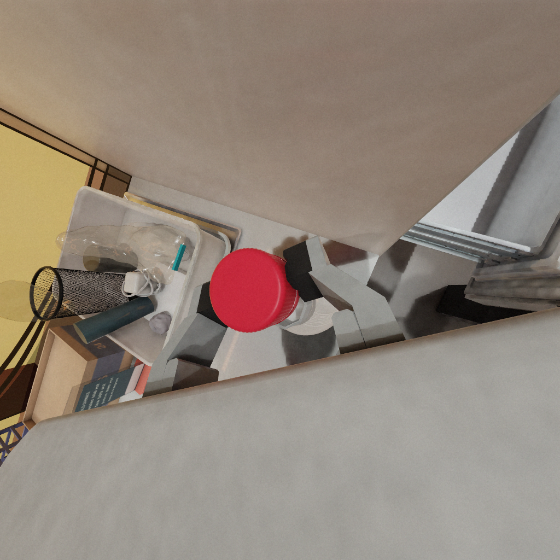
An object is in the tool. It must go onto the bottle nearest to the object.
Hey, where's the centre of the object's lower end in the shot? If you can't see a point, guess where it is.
[266, 289]

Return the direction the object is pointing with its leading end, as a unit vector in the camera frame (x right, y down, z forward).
[0.31, 0.04, 0.95]

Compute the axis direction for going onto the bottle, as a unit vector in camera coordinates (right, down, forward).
[0.32, 0.03, 0.95]

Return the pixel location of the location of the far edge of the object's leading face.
[236, 294]

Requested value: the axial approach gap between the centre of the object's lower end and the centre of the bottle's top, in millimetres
20.0

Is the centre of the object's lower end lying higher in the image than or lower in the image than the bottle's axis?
higher

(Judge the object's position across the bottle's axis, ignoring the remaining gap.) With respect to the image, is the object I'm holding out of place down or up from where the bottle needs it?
up

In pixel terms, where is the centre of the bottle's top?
[283, 305]

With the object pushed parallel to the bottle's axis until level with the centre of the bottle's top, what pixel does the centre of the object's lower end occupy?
[280, 289]
